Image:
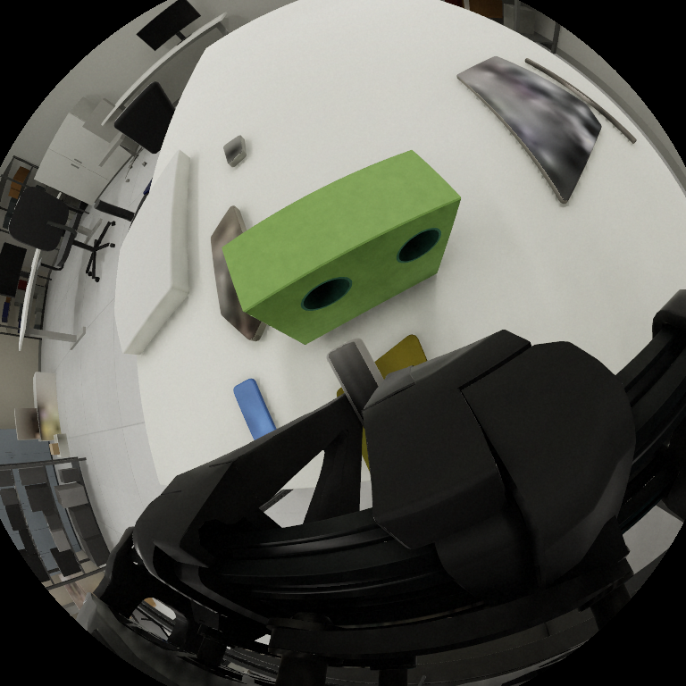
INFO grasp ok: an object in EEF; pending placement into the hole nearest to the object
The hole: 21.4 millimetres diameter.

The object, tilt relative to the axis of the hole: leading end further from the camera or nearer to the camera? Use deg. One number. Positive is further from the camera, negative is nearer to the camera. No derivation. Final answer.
-9
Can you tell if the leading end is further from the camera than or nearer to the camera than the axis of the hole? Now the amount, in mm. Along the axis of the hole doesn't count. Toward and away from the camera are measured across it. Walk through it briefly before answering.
Leading end at (342, 345), hole at (326, 294)
Gap along the axis ≈ 22.5 mm
Pushed straight in, it lands at (318, 299)
Its miss has a component of 0.2 px further from the camera
Scale that way ≈ 0.98 px/mm
Offset = 0.2 / 0.98 = 0.2 mm
So: Further, 0.2 mm
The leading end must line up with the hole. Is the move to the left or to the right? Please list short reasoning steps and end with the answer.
Leading end at (342, 345), hole at (326, 294)
Gap along the axis ≈ 22.5 mm
Pushed straight in, it lands at (318, 299)
Its miss has a component of 9.7 px to the left
Scale that way ≈ 2.38 px/mm
Offset = 9.7 / 2.38 = 4.1 mm
So: Right
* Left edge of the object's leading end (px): (324, 355)
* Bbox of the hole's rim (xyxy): [303, 278, 349, 309]
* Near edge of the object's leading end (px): (341, 344)
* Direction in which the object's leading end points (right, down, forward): [-0.47, -0.88, 0.09]
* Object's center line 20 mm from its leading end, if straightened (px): (365, 390)
